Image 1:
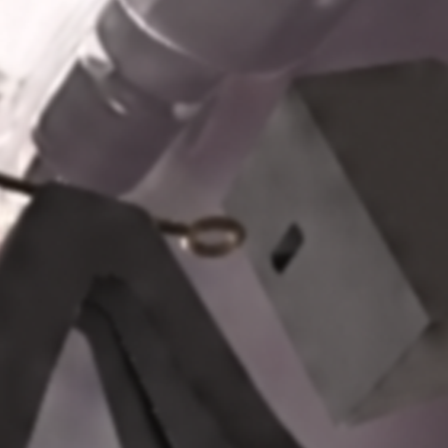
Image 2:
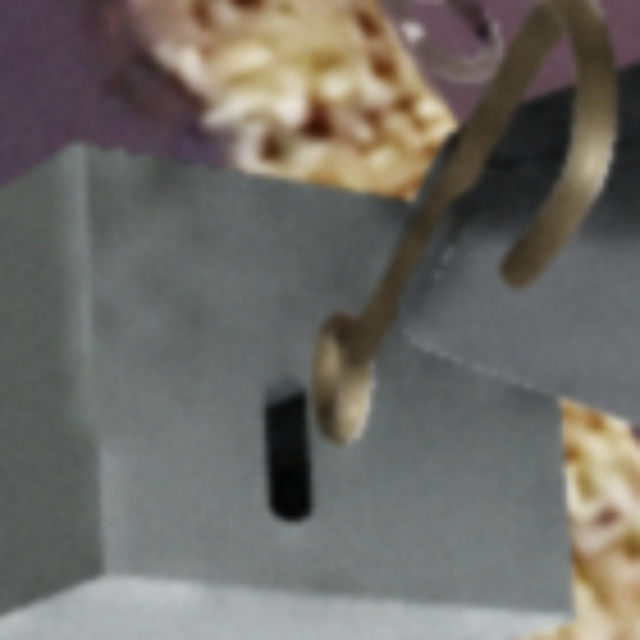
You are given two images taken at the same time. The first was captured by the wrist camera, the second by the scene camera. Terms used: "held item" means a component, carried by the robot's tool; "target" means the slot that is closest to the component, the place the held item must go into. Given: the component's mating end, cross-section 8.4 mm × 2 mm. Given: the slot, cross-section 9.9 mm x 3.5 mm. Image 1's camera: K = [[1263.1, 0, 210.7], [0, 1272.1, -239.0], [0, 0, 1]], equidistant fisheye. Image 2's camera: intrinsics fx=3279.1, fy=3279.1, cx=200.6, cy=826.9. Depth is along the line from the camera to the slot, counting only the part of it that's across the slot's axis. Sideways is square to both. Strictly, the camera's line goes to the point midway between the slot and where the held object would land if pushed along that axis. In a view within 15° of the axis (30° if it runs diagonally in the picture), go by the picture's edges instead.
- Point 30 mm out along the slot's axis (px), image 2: (581, 322)

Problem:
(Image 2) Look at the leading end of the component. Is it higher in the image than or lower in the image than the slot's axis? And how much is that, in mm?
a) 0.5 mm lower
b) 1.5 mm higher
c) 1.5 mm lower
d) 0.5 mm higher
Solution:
b
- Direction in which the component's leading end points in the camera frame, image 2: [-0.23, 0.29, 0.93]
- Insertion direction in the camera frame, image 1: [0.86, 0.03, 0.51]
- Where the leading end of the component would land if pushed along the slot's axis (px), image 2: (265, 431)
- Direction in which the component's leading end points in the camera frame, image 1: [0.88, 0.34, 0.33]

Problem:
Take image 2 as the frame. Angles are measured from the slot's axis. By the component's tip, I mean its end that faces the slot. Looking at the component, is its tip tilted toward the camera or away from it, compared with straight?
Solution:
away

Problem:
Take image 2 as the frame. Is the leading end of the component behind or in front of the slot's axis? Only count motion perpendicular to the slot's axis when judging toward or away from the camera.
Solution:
In front

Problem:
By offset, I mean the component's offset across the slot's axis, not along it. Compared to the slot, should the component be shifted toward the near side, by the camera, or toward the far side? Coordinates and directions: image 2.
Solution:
Toward the far side, 1.1 mm.
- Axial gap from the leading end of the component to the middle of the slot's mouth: 6.6 mm

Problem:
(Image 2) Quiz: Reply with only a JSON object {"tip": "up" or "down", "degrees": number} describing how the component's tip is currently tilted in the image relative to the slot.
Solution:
{"tip": "down", "degrees": 16}

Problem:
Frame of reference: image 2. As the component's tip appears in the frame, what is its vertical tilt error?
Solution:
Tip tilted down
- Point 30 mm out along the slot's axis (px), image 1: (81, 287)
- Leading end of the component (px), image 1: (242, 243)
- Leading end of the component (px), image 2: (323, 406)
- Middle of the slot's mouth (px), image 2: (287, 447)
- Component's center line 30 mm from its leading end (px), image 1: (27, 193)
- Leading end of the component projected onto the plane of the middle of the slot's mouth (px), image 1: (284, 234)
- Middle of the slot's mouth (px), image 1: (286, 248)
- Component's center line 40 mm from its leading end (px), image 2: (525, 85)
